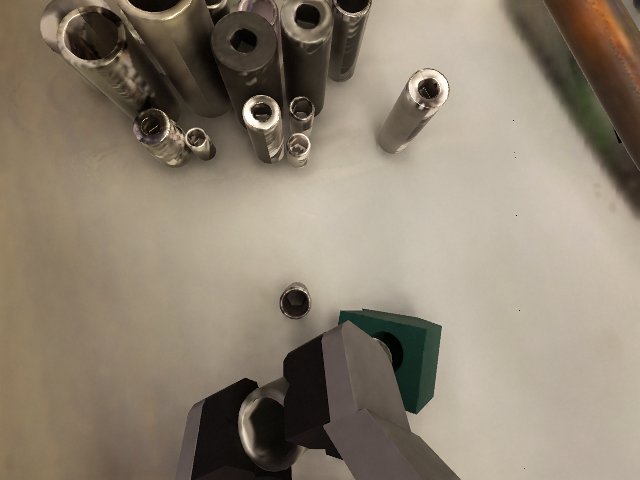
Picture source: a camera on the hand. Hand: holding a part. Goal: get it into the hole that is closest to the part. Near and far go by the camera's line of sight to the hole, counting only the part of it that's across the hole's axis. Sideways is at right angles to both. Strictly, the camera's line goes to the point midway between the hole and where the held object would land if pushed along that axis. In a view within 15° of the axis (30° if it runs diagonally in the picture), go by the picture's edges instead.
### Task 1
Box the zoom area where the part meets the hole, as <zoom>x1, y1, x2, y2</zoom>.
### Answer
<zoom>350, 280, 460, 390</zoom>
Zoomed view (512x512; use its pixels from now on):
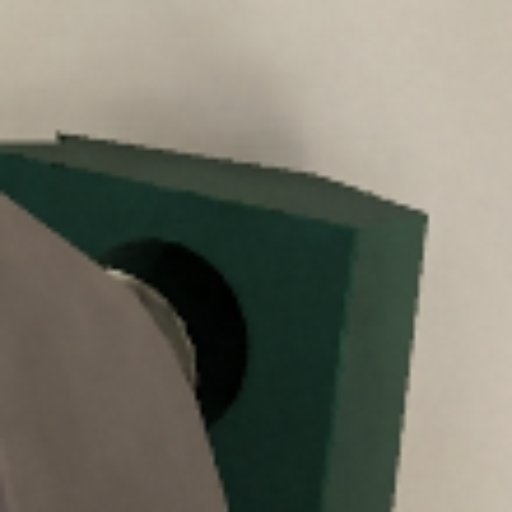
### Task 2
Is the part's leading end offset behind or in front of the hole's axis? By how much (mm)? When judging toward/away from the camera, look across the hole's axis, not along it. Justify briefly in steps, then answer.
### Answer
Leading end at [105, 365], hole at [154, 338]
Gap along the axis ≈ 23.7 mm
Pushed straight in, it lands at [202, 333]
Its miss has a component of 46.9 px toward the viewer
Scale that way ≈ 10.65 px/mm
Offset = 46.9 / 10.65 = 4.4 mm
=> 4.4 mm in front
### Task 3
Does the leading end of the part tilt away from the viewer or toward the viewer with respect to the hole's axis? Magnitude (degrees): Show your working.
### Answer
Leading end at [105, 365]
10 mm back along its center line: [62, 394]
If it were straight, that would be at [54, 382]
The difference has a component of 3.1 px toward the viewer
At about 13.09 px/mm, that's 3.1 / 13.09 = 0.2 mm
Its tail end leans asin(0.2 / 10) = 1° that way, so its leading end points away from the viewer
=> 1° away
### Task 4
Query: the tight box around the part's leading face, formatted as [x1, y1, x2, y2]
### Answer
[15, 265, 200, 466]
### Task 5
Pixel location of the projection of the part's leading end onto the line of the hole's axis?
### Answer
[51, 370]
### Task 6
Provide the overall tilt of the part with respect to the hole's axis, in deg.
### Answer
5
